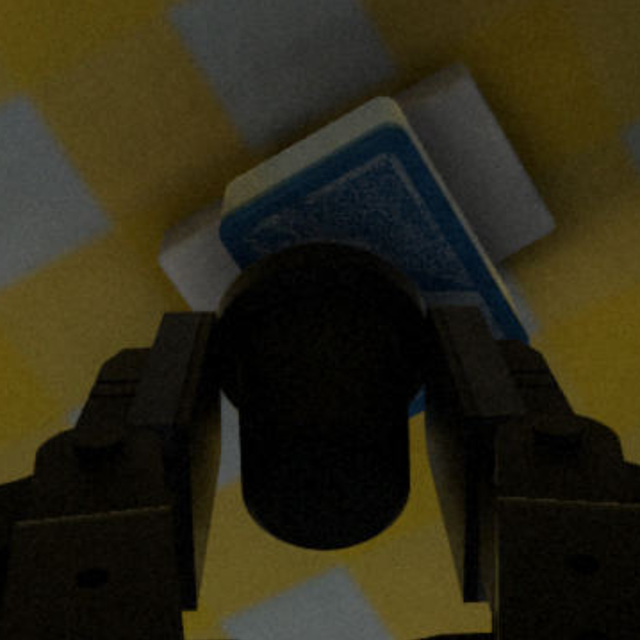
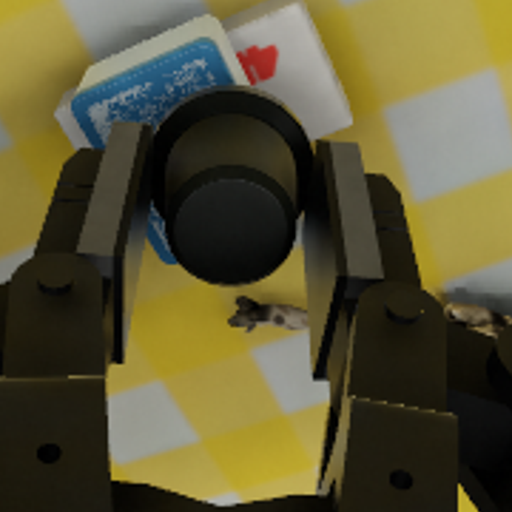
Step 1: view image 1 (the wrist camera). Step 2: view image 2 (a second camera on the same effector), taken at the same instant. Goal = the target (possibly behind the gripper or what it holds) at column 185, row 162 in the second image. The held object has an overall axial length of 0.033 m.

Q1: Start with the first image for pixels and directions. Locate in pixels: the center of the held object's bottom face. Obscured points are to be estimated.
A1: [321, 328]
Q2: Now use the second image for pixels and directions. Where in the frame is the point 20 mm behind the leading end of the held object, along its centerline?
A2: [230, 200]
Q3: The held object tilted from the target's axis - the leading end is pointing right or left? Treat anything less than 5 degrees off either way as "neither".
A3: neither
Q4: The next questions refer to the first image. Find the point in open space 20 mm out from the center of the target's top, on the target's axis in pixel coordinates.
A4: [389, 359]
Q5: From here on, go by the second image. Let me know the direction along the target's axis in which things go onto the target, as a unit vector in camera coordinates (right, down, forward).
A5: [0.02, -0.51, 0.86]
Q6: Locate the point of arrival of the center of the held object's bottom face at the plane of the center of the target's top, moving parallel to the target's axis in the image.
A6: [230, 151]
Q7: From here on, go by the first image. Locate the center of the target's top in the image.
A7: [378, 292]
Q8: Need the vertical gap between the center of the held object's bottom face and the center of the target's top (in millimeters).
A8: 5 mm
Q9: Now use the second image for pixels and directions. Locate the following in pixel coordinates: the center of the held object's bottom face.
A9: [230, 162]
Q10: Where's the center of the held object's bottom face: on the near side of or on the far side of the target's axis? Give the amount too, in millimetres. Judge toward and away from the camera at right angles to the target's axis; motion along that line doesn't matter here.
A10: near side, 3 mm
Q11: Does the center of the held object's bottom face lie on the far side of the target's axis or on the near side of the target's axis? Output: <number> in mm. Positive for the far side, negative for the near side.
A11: -3
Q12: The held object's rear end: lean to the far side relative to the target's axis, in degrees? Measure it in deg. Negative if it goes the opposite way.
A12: -10.0
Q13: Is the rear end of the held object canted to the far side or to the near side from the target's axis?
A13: near side
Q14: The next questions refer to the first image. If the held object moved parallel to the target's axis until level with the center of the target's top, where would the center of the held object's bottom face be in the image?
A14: [321, 314]
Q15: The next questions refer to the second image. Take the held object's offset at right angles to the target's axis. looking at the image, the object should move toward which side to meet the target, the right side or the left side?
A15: the left side
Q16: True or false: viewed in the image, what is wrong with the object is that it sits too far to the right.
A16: True
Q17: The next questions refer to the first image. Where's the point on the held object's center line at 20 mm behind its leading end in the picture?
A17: [324, 423]
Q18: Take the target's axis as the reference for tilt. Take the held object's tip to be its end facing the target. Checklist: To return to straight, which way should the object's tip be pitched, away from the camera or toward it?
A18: The tip should be pitched 9.9° away from the camera.
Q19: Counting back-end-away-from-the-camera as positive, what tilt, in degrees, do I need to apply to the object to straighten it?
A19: -9.9 degrees
